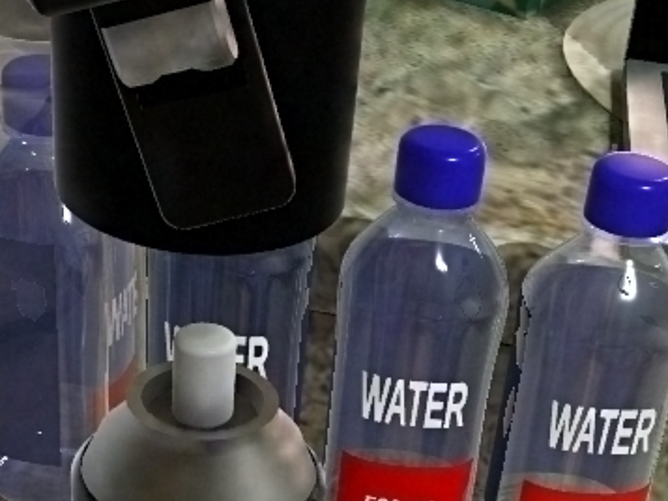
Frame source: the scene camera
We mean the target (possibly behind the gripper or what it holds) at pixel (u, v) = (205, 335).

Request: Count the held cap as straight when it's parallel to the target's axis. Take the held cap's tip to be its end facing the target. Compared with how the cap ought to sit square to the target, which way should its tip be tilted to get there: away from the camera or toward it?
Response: Toward it
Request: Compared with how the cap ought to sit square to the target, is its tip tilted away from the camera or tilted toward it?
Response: Away from the camera
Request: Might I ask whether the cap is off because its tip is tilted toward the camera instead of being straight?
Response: No
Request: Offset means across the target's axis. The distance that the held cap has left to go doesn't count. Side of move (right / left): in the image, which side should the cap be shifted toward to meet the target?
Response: Right
